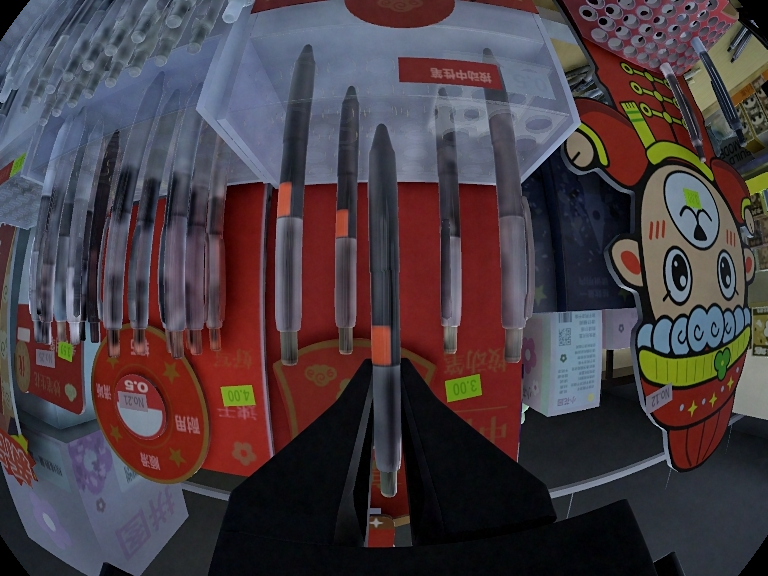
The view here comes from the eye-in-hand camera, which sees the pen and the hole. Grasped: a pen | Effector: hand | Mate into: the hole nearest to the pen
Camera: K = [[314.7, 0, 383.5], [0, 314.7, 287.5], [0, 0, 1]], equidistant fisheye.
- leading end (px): (381, 125)
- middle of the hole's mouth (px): (380, 114)
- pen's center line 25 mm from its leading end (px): (382, 182)
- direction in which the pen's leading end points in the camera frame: [-0.02, -1.00, 0.05]
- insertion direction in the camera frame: [-0.01, -1.00, 0.10]
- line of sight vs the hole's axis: 53 degrees
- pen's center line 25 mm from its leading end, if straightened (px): (381, 180)
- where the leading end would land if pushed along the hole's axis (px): (381, 112)
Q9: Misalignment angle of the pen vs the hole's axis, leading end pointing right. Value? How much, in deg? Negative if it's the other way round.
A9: -1
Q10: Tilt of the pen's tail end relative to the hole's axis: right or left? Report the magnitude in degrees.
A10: right, 1 degree
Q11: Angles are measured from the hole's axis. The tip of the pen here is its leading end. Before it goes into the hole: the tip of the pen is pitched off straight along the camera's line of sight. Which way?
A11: Toward the lens
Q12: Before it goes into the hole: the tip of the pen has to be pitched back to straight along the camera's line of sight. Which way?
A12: Away from the lens
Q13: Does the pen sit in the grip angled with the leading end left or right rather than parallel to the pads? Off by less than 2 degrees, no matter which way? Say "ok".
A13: ok
